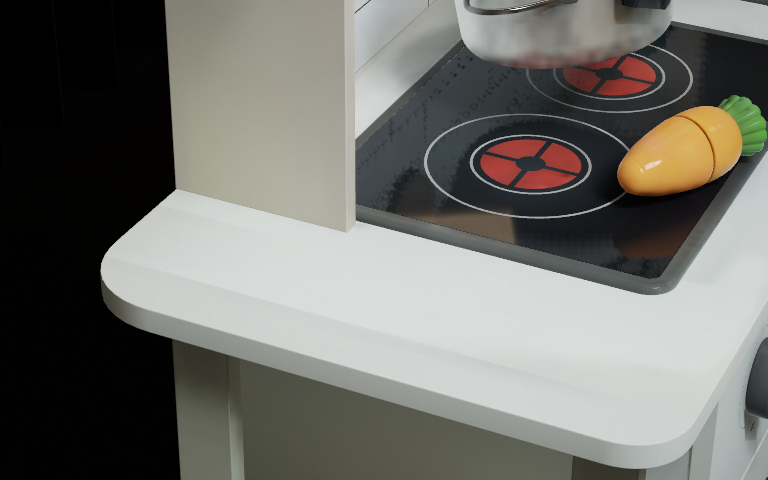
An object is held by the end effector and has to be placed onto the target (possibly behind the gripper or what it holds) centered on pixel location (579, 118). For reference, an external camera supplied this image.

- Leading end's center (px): [568, 40]
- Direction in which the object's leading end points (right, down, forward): [0.14, 0.92, 0.38]
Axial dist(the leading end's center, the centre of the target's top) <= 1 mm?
No
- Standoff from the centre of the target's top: 40.3 mm
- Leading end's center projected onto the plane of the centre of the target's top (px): [564, 109]
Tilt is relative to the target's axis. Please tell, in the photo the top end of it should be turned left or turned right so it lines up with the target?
right
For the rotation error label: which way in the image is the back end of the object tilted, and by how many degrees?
Left, 9°
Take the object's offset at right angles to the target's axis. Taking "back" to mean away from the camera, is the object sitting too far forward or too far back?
too far back
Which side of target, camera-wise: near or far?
Far.
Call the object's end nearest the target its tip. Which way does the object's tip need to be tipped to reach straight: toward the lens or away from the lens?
Away from the lens, by 8°.
